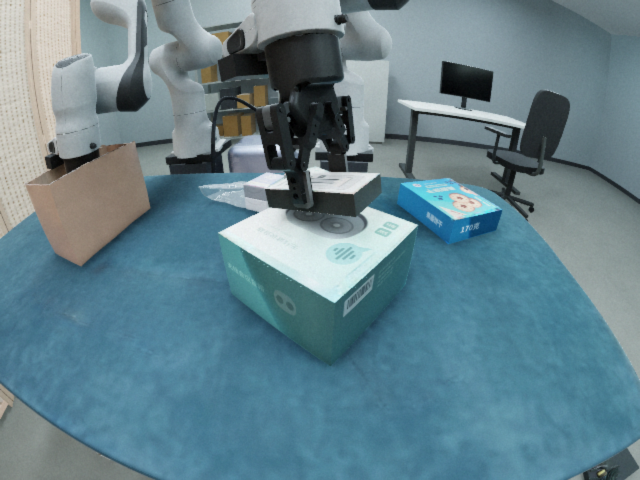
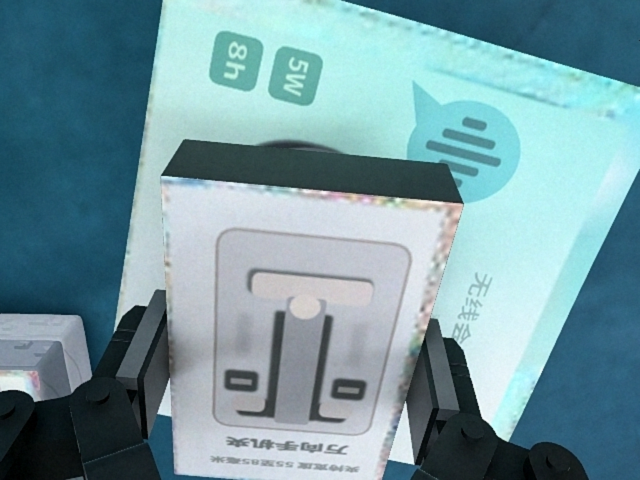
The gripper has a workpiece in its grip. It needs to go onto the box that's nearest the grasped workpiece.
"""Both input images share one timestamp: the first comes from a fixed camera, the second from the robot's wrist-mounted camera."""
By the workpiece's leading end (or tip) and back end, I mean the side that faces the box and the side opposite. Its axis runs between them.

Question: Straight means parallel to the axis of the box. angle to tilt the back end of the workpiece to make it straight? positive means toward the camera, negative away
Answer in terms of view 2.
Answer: +9.9°

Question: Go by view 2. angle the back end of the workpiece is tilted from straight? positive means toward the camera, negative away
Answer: -9.9°

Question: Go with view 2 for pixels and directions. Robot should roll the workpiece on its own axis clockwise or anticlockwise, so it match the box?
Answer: clockwise

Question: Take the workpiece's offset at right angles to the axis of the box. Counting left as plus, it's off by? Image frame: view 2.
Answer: 20.6 mm

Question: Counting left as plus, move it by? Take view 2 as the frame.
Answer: -20.6 mm

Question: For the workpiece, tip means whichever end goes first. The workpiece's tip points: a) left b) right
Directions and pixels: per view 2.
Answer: b

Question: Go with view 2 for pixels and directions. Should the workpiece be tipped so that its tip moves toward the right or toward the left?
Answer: Its tip should move toward the left.

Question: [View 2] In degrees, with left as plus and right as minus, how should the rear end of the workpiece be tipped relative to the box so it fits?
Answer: -2.2°

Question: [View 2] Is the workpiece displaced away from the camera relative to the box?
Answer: Yes
